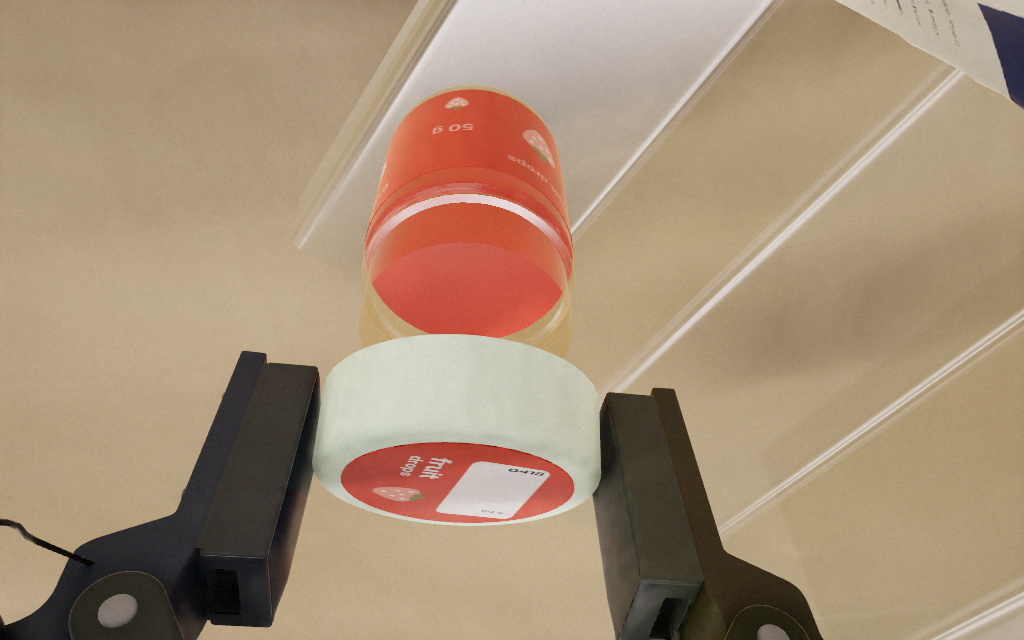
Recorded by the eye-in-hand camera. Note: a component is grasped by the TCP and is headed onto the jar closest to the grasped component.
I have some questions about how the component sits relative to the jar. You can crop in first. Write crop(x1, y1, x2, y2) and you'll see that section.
crop(300, 140, 750, 590)
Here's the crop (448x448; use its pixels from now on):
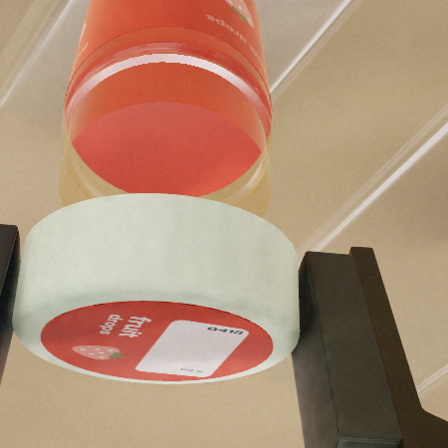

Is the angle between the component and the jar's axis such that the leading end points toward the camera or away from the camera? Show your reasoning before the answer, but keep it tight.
If it were straight, the component would be seen about 44° from end-on
It's seen about 65° from end-on
Its back end leans 65 - 44 = 21° away from the camera, so its leading end points toward the camera
=> Toward

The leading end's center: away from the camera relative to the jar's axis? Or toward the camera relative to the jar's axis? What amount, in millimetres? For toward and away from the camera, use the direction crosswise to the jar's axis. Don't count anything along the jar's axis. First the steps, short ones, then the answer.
Leading end at [161, 261], jar at [165, 192]
Gap along the axis ≈ 19.4 mm
Pushed straight on, it lands at [165, 200]
Its miss has a component of 8.3 px away from the camera
Scale that way ≈ 3.45 px/mm
Offset = 8.3 / 3.45 = 2.4 mm
=> Away, 2.4 mm
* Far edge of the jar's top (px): [160, 268]
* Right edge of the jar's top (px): [271, 199]
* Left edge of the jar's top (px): [57, 185]
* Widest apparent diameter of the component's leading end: 274 px
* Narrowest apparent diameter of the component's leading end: 119 px
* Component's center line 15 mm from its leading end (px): [157, 331]
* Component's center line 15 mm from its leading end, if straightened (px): [158, 317]
